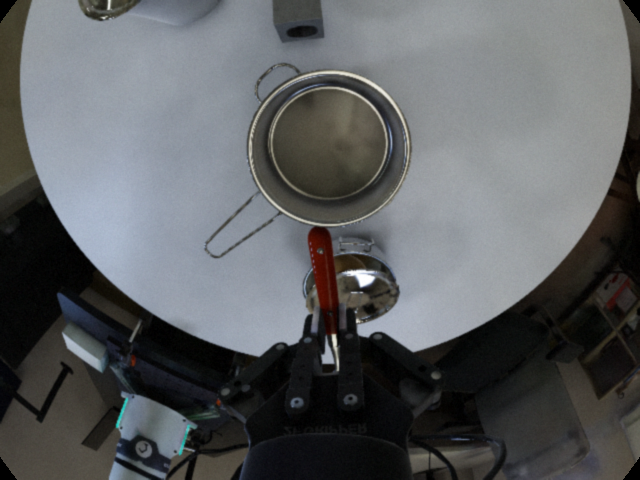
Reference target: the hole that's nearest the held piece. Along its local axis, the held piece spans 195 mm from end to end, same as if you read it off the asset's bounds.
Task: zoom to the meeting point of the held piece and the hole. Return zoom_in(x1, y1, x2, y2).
zoom_in(140, 0, 500, 360)
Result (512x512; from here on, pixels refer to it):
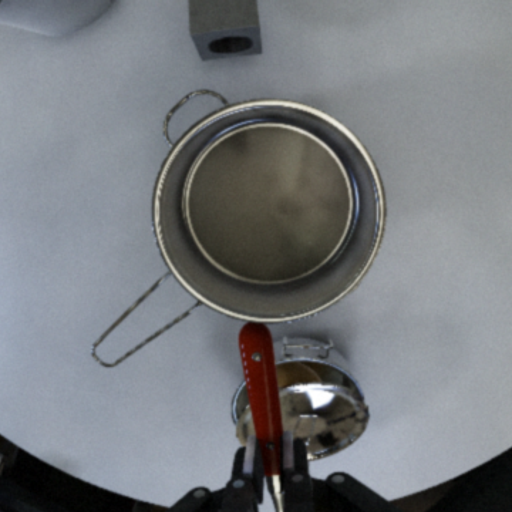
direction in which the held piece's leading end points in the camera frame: [-0.15, -0.97, -0.18]

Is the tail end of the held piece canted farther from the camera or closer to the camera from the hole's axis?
closer

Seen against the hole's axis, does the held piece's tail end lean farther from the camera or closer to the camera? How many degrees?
4 deg closer
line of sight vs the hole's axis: 59 deg

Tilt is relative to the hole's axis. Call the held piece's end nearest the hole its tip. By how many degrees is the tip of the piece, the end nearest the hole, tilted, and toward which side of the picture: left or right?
4° to the left

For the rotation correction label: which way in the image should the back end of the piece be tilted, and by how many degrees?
Left, 4°
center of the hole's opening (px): (230, 45)
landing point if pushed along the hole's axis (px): (229, 57)

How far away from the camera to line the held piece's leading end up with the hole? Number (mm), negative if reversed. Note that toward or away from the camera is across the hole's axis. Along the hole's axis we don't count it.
-13.1

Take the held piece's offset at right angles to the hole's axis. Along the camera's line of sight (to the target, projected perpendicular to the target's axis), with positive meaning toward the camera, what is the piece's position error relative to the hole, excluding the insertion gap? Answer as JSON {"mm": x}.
{"mm": -13.1}
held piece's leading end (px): (252, 320)
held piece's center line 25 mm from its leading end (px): (259, 367)
